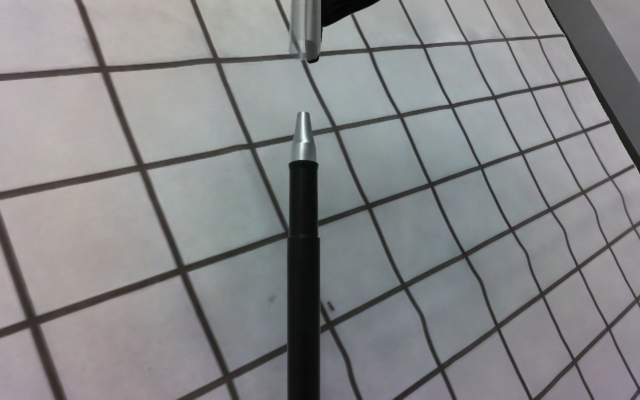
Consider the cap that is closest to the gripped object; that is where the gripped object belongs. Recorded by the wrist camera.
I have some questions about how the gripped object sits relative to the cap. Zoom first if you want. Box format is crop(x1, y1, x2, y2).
crop(200, 0, 450, 250)
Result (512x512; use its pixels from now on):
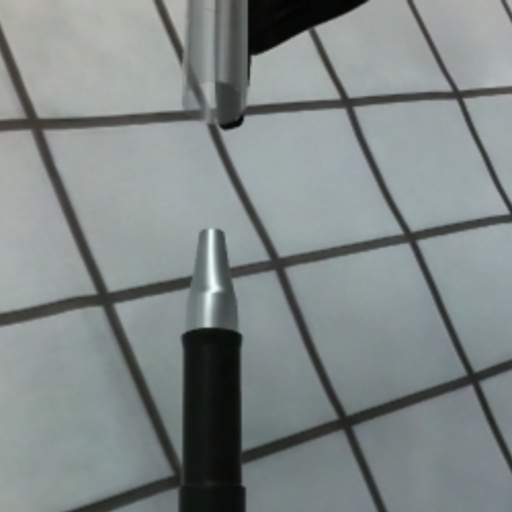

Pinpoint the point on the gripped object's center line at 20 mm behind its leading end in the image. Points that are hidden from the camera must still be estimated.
(212, 368)

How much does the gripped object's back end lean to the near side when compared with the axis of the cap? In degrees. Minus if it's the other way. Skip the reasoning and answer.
-15

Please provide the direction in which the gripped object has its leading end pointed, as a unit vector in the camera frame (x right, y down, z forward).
[-0.01, -0.98, 0.19]

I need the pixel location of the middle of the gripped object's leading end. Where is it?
(211, 231)

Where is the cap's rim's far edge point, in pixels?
(213, 123)

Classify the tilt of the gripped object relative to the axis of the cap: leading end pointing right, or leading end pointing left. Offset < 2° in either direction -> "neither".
neither

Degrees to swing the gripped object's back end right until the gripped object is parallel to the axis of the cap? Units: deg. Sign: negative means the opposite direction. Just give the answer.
-1

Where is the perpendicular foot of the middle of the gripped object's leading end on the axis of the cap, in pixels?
(212, 224)

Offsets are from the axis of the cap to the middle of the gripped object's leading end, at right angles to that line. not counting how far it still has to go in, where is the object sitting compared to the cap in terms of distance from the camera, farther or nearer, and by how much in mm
farther, 1.6 mm

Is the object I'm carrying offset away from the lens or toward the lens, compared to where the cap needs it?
It's offset away from the lens.

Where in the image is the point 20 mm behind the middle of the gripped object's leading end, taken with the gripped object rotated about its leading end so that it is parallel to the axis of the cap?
(209, 354)

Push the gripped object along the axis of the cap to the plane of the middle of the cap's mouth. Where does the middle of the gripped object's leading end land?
(214, 110)

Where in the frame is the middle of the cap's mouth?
(214, 103)
